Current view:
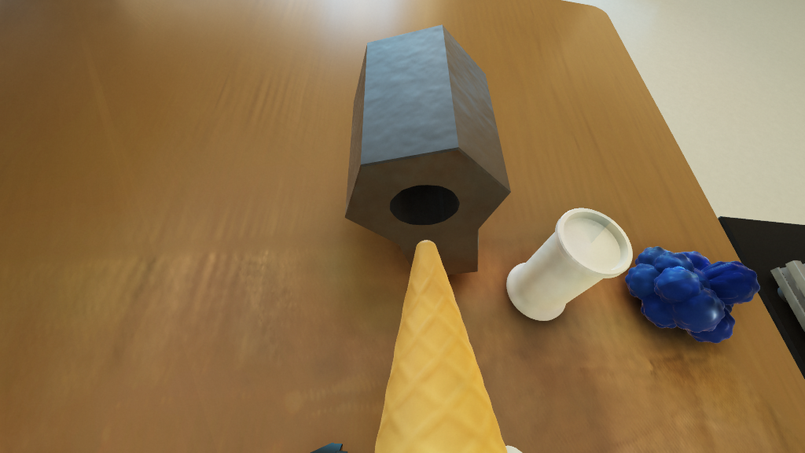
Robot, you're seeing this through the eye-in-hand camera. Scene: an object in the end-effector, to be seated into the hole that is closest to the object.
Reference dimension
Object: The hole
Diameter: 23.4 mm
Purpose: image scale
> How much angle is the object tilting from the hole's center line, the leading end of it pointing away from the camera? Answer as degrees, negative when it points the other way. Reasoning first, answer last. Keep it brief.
If it were straight, the object would be seen about 60° from end-on
It's seen about 64° from end-on
Its back end leans 64 - 60 = 4° further from the camera, so its leading end points nearer to the camera
Answer: -4
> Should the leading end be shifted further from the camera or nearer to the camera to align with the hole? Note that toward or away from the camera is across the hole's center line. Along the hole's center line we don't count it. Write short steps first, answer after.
Leading end at [425, 241], hole at [424, 206]
Gap along the axis ≈ 18.6 mm
Pushed straight in, it lands at [422, 190]
Its miss has a component of 16.4 px nearer to the camera
Scale that way ≈ 1.83 px/mm
Offset = 16.4 / 1.83 = 9.0 mm
Answer: Further
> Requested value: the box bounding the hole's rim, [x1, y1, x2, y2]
[389, 185, 459, 225]
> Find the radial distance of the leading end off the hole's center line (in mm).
8.9 mm
